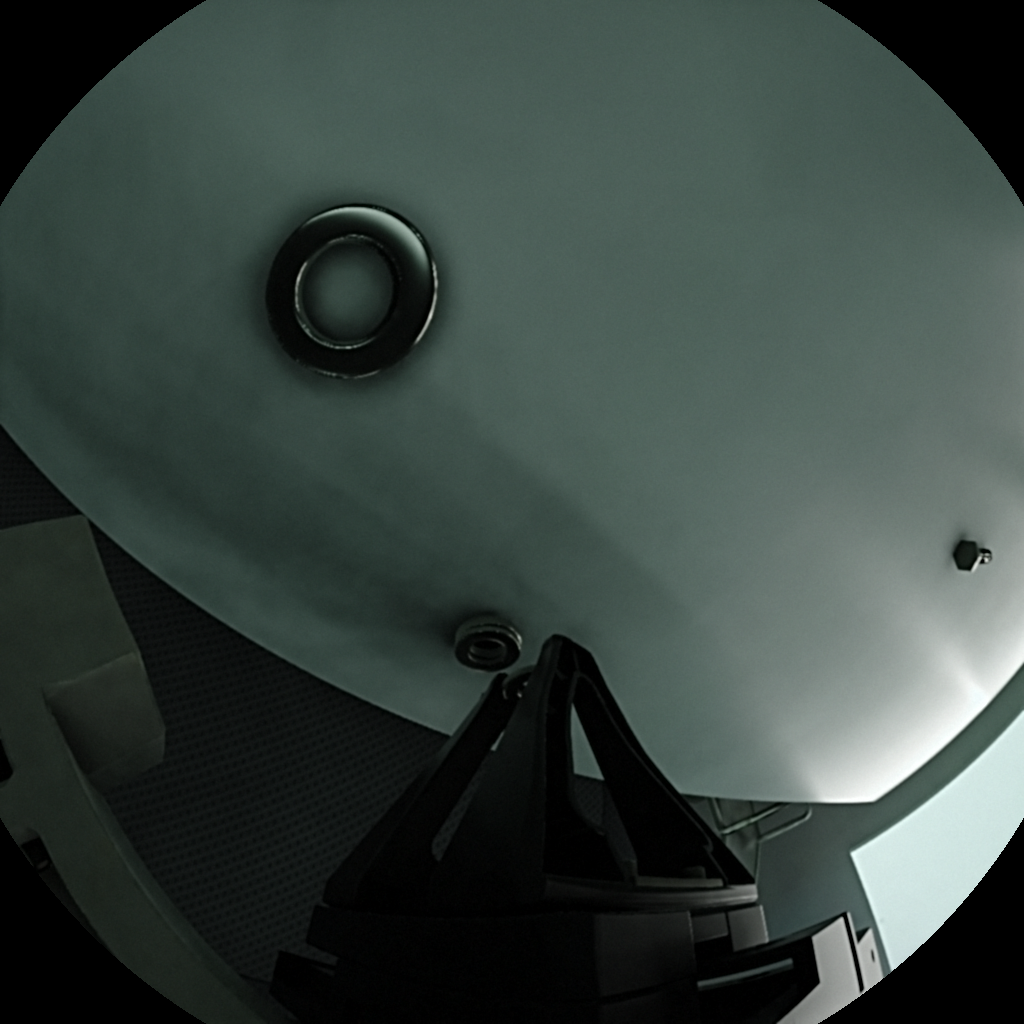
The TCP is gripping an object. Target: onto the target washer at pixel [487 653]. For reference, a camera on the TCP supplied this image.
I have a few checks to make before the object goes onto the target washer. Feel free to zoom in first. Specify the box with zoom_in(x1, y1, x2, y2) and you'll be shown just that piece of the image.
zoom_in(360, 540, 650, 830)
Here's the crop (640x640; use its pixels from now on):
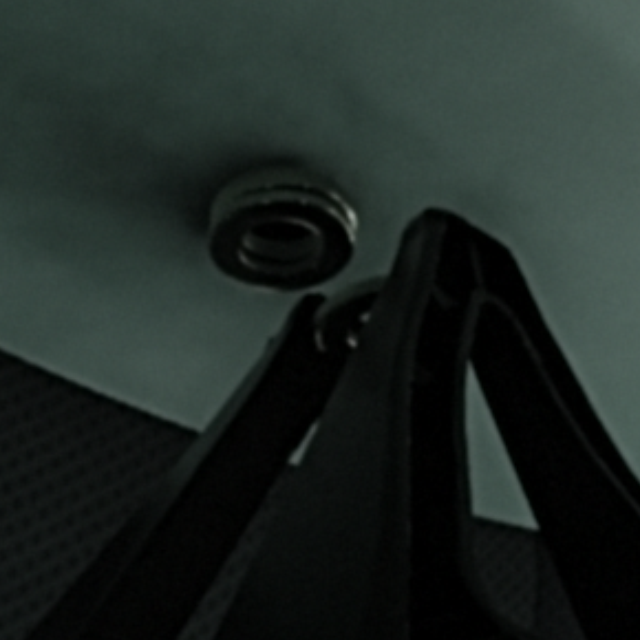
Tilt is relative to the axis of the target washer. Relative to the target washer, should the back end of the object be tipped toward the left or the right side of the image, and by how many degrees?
Toward the left side, 1.7 degrees
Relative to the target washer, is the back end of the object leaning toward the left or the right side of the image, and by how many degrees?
Toward the right side, 1.7 degrees
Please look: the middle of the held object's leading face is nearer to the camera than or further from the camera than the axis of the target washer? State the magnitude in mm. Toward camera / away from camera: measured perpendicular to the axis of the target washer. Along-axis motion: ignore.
Nearer, 1.1 mm
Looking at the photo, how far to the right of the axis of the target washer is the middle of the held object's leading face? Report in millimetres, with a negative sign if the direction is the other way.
13.3
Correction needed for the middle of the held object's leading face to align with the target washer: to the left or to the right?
Left
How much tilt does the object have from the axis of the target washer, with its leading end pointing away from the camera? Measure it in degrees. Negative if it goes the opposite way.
-3.9
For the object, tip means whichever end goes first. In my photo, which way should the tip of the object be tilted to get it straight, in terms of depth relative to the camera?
Away from the camera
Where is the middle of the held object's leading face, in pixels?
(392, 317)
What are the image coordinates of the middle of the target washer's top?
(281, 249)
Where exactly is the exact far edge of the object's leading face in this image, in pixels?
(391, 355)
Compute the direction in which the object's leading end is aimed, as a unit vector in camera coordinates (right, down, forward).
[-0.09, -0.56, 0.82]
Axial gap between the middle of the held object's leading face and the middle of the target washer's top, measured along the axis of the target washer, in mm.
13.2 mm
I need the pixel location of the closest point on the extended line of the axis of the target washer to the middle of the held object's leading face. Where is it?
(283, 330)
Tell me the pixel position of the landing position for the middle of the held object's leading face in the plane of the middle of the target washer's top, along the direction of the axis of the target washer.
(382, 237)
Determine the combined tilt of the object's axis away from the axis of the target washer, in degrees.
4.2°
